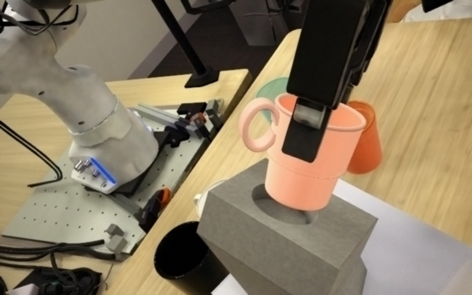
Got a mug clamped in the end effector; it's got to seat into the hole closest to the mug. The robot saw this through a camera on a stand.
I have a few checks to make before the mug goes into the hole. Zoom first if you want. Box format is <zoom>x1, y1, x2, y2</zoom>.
<zoom>210, 120, 370, 280</zoom>
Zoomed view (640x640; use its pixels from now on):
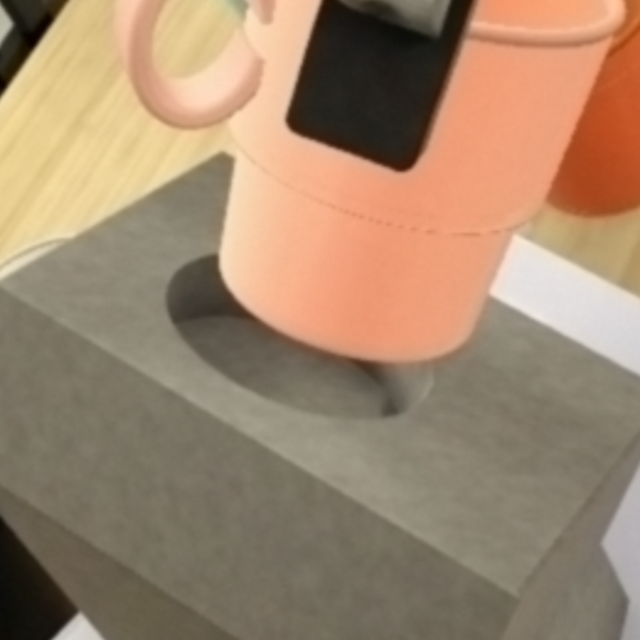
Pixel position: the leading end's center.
(343, 295)
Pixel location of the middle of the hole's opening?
(299, 331)
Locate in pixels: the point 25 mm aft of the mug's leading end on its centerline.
(379, 174)
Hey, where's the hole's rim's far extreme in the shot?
(324, 269)
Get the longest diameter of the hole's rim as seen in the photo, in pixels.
282 px
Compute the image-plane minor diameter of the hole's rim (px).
141 px
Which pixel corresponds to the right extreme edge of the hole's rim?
(432, 383)
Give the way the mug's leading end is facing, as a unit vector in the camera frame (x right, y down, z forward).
[-0.20, 0.89, 0.40]
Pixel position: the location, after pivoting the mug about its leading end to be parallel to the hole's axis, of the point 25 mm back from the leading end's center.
(389, 179)
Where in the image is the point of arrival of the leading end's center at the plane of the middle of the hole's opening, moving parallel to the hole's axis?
(325, 341)
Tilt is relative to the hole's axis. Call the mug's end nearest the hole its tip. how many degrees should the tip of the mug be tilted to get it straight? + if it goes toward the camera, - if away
-1.7°
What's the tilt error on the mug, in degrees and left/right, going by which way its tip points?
4.4° right
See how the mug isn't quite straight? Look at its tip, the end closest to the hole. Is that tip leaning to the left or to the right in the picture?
Right
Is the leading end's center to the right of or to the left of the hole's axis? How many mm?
Right, 5.1 mm
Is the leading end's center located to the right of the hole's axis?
Yes
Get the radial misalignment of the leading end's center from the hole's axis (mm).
5.1 mm
